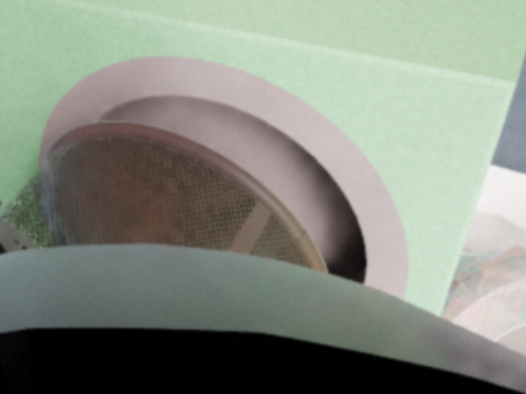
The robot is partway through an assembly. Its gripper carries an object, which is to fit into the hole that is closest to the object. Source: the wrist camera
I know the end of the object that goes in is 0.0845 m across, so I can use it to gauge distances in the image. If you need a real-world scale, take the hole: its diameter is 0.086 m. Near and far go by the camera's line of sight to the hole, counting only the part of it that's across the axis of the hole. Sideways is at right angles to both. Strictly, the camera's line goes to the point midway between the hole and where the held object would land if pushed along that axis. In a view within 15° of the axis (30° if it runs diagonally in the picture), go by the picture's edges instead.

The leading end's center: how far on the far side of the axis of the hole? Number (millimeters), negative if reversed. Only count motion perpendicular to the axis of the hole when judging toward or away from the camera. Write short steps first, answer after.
Leading end at (179, 254), hole at (207, 236)
Gap along the axis ≈ 13.9 mm
Pushed straight in, it lands at (200, 221)
Its miss has a component of 9.4 px towards the camera
Scale that way ≈ 2.54 px/mm
Offset = 9.4 / 2.54 = 3.7 mm
So: -3.7
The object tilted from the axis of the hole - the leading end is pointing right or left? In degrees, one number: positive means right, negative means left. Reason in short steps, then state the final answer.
Leading end at (179, 254)
10 mm back along its center line: (159, 281)
If it were straight, that would be at (162, 280)
The difference has a component of 1.3 px left
At about 4.02 px/mm, that's 1.3 / 4.02 = 0.3 mm
Its rear end leans asin(0.3 / 10) = 2° that way, so its leading end points right
So: +2
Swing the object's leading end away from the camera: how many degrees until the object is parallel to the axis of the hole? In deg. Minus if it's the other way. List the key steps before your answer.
Leading end at (179, 254)
10 mm back along its center line: (159, 281)
If it were straight, that would be at (162, 280)
The difference has a component of 3.1 px away from the camera
At about 2.47 px/mm, that's 3.1 / 2.47 = 1.3 mm
Its rear end leans asin(1.3 / 10) = 7° that way, so its leading end points towards the camera
So: +7
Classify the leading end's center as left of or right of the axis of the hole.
left
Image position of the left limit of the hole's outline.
(74, 151)
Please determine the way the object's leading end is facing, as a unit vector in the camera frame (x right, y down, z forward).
[0.50, -0.69, 0.52]
